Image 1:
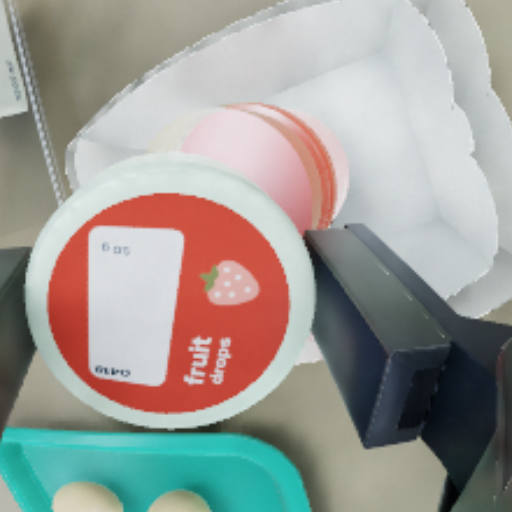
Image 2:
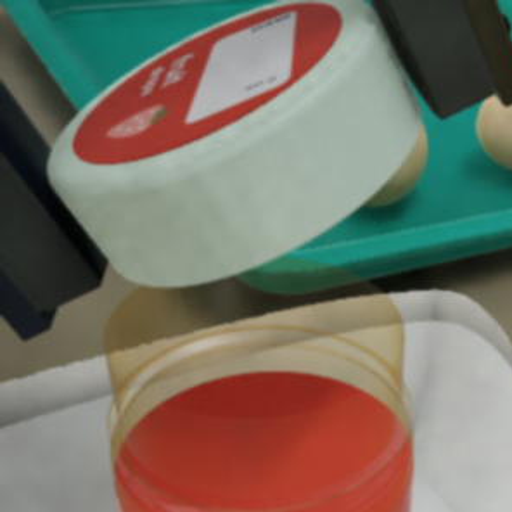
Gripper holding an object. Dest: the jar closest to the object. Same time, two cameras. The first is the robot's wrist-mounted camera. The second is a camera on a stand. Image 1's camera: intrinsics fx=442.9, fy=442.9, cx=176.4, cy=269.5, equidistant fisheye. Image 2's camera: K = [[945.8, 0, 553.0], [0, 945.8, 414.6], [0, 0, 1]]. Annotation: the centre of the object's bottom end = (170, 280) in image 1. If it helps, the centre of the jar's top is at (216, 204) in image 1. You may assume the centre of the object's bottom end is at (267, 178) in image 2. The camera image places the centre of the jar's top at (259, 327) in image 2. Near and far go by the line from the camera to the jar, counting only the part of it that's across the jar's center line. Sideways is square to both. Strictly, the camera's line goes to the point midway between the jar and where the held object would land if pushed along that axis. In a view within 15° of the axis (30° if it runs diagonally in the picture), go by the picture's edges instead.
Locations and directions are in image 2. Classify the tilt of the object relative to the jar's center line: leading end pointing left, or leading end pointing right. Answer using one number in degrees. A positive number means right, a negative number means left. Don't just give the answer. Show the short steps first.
Leading end at (267, 178)
10 mm back along its center line: (233, 124)
If it were straight, that would be at (263, 118)
The difference has a component of 29.5 px left
At about 6.7 px/mm, that's 29.5 / 6.7 = 4.4 mm
Its back end leans asin(4.4 / 10) = 26° that way, so its leading end points right
Final answer: 26

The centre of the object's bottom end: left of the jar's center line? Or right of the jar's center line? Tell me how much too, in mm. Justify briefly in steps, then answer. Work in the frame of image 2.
Leading end at (267, 178), jar at (259, 327)
Gap along the axis ≈ 20.0 mm
Pushed straight on, it lands at (274, 283)
Its miss has a component of 18.0 px right
Scale that way ≈ 6.11 px/mm
Offset = 18.0 / 6.11 = 2.9 mm
Final answer: 2.9 mm right

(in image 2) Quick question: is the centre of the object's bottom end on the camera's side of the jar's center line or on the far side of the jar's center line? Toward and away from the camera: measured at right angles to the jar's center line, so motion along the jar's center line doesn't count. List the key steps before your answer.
Image 2: leading end at (267, 178), jar at (259, 327)
Image 1: leading end at (170, 280), jar at (216, 204)
Let g be the gap along the axis, d the offset away from image 2's camera, and s the offset to the right in image 2
s ≈ 3.0 mm
In image 2 it looks 24.0 mm out along the axis: 0.83 g + 0.56 d - 0.01 s = 24.0
In image 1 it looks 10.6 mm across the axis (down is positive): 0.89 d - 0.46 s = 10.6
Solving: g = 19.9 mm, d = 13.5 mm
Final answer: far side

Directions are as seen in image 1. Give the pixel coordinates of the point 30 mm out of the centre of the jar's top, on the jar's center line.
(158, 232)

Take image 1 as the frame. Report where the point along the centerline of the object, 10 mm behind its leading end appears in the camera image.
(170, 299)

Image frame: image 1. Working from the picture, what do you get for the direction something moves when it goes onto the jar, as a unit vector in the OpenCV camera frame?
[0.44, -0.30, 0.85]

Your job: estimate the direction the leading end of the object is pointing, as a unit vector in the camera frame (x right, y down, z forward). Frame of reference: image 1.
[-0.01, -0.34, 0.94]

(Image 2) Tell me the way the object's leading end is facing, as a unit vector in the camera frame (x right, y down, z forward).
[0.32, 0.68, 0.67]

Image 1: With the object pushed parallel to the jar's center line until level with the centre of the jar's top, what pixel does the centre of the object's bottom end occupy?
(205, 255)
